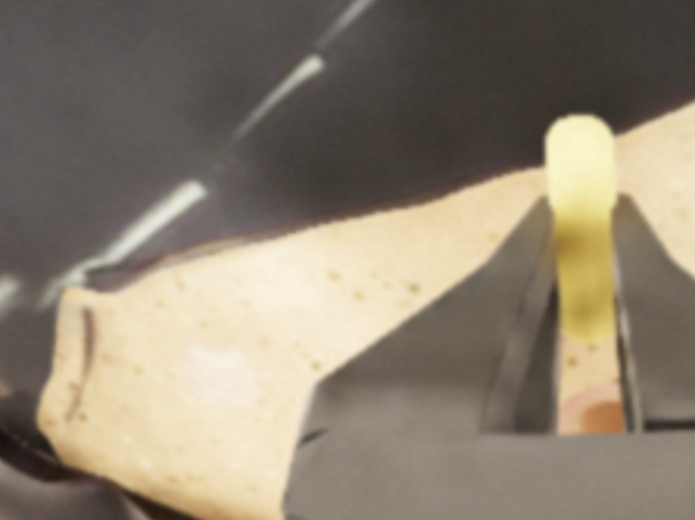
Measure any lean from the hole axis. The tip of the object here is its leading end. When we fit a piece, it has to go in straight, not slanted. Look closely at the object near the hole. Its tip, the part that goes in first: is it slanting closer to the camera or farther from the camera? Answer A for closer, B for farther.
A
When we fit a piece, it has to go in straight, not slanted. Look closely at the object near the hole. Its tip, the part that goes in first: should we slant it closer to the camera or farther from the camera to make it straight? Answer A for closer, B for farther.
B
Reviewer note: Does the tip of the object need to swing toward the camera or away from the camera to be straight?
The tip needs to swing 9° away from the camera.
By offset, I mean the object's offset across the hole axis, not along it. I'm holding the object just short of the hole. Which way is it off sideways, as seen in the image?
Left.
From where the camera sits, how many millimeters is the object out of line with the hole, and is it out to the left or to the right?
2.4 mm, to the left
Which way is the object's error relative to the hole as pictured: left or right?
Left
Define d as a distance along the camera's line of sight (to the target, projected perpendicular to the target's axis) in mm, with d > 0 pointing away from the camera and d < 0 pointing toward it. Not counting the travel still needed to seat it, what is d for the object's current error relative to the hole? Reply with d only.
-1.6
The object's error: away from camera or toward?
Toward the camera.
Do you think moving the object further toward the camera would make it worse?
Yes
